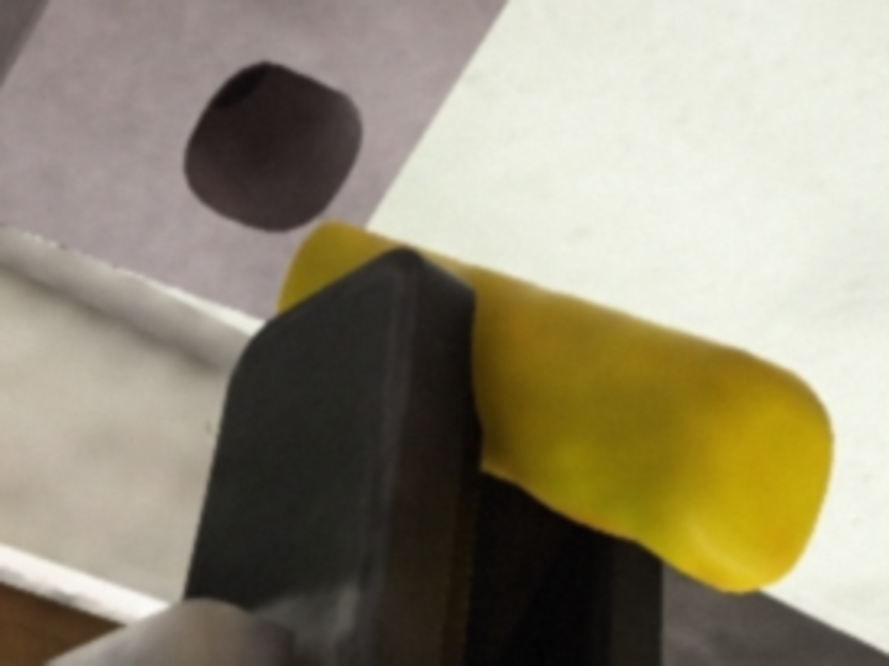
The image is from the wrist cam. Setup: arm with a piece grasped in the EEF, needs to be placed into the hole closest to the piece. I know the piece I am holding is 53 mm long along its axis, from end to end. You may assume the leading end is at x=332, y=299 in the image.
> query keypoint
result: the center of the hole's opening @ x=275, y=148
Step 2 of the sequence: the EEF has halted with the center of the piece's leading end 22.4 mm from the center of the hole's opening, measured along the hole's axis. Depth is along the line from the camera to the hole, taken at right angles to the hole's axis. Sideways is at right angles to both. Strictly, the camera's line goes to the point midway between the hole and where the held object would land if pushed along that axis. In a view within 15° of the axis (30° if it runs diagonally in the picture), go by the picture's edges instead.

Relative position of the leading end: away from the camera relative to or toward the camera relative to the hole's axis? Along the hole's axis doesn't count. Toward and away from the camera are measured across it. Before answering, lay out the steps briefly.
Leading end at x=332, y=299, hole at x=275, y=148
Gap along the axis ≈ 22.4 mm
Pushed straight in, it lands at x=263, y=173
Its miss has a component of 14.9 px away from the camera
Scale that way ≈ 9.13 px/mm
Offset = 14.9 / 9.13 = 1.6 mm
=> away
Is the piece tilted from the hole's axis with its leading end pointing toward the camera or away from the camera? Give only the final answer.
away
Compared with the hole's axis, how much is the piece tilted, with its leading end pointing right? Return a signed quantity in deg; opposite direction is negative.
-18
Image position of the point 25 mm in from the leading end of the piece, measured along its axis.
x=497, y=368
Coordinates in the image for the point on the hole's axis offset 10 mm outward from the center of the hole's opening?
x=305, y=200
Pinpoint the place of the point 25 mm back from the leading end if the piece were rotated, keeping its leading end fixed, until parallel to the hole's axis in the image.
x=436, y=488
